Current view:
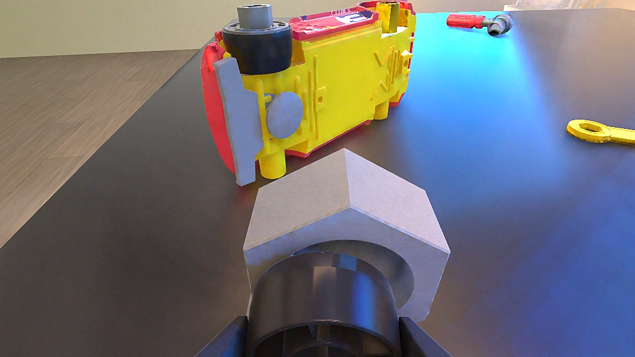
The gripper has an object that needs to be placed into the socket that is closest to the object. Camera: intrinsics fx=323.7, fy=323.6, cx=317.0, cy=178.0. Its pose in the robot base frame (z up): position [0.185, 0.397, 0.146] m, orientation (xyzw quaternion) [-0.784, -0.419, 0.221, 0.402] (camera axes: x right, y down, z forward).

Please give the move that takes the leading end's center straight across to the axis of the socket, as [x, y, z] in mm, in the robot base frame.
[4.1, 5.9, 0.2]
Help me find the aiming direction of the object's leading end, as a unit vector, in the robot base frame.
[-0.83, 0.56, -0.06]
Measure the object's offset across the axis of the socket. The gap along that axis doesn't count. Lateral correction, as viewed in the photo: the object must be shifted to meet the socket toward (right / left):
Right
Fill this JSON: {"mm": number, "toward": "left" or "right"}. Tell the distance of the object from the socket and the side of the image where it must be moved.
{"mm": 7.2, "toward": "right"}
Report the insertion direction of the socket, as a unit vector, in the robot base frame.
[-0.83, 0.56, 0.00]
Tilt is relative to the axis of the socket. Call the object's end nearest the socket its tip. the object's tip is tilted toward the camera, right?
no
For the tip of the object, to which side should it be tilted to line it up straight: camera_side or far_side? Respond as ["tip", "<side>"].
["tip", "camera_side"]
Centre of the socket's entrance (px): (343, 288)
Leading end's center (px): (322, 299)
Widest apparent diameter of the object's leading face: 138 px
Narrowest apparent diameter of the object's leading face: 90 px
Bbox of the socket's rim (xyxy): [273, 239, 414, 326]
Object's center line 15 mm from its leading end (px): (323, 341)
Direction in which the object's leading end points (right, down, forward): [0.01, -0.53, 0.85]
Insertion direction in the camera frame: [0.01, -0.58, 0.81]
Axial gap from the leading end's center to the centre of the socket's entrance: 4.2 mm
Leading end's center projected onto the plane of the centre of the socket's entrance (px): (322, 288)
